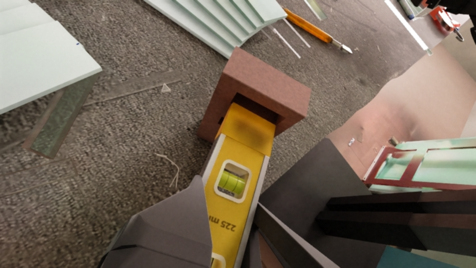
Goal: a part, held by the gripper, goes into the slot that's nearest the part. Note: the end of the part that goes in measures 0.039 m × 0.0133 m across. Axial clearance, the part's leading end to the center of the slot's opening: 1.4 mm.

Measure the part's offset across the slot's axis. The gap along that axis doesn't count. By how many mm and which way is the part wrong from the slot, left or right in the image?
1.9 mm left
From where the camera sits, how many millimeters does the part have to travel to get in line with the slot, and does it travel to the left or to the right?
1.9 mm, to the right
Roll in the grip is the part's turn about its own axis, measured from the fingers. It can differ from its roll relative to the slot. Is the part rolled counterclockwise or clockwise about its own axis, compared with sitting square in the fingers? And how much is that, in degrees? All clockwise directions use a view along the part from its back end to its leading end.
counterclockwise, 2 deg
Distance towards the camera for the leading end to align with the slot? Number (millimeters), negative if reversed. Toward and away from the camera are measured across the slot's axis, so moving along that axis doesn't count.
7.1
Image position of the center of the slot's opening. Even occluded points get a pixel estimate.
(257, 110)
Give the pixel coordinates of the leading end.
(252, 115)
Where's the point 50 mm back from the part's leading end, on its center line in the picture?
(232, 174)
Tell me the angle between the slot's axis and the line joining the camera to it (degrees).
54 deg
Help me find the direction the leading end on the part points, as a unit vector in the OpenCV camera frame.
[0.31, -0.83, 0.46]
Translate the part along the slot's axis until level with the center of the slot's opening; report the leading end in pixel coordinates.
(253, 114)
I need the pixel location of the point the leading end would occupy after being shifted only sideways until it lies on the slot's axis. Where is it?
(257, 111)
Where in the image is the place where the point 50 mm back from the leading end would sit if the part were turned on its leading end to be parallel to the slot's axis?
(232, 174)
